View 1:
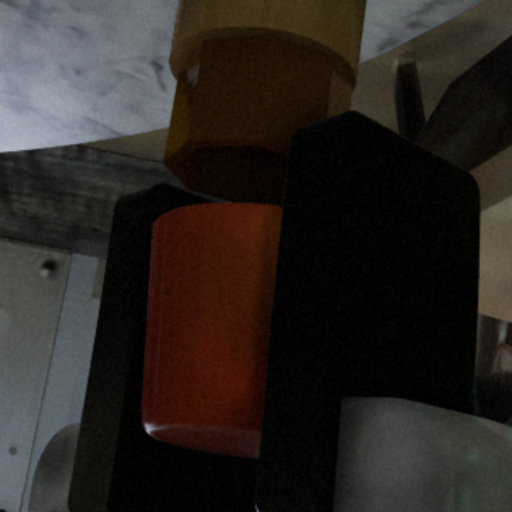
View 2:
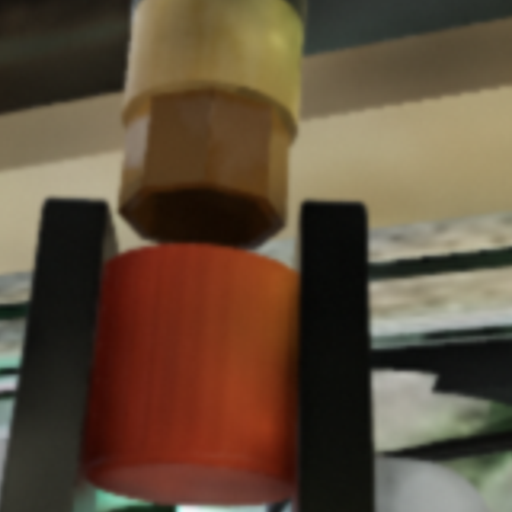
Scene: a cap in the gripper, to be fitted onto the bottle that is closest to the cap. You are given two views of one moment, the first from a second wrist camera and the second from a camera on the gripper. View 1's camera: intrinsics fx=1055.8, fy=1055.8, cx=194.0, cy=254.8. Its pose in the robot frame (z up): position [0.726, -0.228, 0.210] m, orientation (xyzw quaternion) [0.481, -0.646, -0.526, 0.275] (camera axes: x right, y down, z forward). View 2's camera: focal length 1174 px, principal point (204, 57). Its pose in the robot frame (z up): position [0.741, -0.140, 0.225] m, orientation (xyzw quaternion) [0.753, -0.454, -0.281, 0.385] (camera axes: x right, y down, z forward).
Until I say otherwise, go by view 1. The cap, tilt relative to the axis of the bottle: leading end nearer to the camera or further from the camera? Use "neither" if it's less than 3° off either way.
neither
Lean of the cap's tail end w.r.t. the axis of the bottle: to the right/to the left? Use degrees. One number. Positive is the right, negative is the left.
1.2
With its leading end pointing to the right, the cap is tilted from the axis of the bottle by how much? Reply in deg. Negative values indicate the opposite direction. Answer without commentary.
-1.2
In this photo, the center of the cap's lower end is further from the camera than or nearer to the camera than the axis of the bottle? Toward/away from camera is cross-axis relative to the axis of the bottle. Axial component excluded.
further
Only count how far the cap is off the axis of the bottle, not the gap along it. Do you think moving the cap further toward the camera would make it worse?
No
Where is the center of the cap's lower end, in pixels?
(263, 240)
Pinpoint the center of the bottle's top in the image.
(252, 175)
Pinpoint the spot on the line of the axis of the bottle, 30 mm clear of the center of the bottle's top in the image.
(211, 459)
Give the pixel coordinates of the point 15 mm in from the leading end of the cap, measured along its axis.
(247, 381)
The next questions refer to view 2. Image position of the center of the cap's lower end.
(204, 283)
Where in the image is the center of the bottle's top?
(202, 219)
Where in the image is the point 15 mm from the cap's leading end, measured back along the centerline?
(194, 421)
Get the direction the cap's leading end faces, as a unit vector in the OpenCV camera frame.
[0.07, -0.85, 0.53]
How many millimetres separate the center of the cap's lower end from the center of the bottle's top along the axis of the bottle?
7 mm
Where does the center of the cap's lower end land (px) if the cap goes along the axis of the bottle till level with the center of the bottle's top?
(209, 228)
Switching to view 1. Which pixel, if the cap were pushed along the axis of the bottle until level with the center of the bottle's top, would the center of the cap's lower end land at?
(272, 181)
